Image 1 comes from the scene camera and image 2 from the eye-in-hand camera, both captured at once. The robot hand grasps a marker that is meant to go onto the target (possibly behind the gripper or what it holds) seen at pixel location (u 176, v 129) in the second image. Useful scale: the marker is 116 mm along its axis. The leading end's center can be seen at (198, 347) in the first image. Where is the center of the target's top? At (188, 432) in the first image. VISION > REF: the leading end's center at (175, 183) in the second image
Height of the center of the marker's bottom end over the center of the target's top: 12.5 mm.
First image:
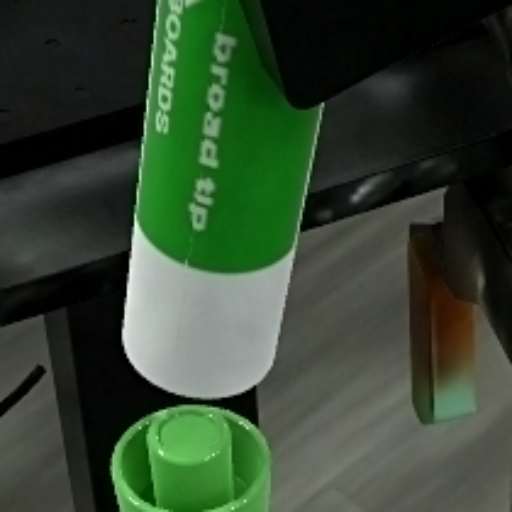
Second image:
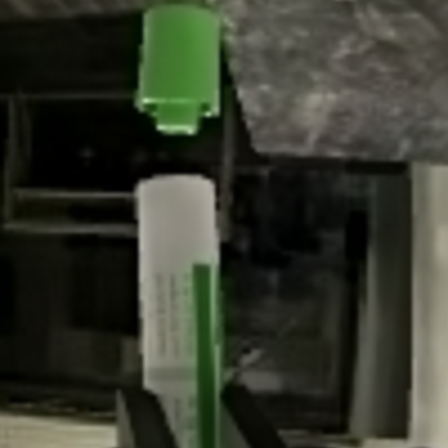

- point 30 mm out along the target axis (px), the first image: (172, 232)
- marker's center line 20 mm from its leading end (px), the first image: (219, 210)
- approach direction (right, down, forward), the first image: [-0.05, 0.64, 0.77]
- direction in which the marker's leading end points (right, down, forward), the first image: [-0.20, 0.63, 0.75]
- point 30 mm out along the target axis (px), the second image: (169, 263)
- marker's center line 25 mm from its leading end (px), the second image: (180, 296)
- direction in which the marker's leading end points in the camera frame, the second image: [-0.03, -1.00, 0.06]
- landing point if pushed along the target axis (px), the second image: (178, 128)
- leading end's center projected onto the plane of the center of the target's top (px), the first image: (204, 425)
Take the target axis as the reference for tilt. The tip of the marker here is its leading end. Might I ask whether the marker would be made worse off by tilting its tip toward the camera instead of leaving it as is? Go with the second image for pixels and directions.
No
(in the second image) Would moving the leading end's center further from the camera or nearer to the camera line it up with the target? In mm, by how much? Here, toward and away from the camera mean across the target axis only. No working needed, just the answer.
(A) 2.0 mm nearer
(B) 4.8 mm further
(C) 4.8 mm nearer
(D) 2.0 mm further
D
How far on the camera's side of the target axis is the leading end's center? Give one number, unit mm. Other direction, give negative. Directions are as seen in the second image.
2.0
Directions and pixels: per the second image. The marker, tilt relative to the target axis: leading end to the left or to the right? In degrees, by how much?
5.9° left
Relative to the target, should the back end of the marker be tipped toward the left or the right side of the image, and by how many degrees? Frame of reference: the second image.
Toward the left side, 5.9 degrees
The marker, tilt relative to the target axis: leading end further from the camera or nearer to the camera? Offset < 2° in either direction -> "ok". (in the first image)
ok
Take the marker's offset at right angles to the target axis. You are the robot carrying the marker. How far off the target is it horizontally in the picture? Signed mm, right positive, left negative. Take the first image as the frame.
+1.8 mm
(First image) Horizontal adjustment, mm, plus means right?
-1.8 mm
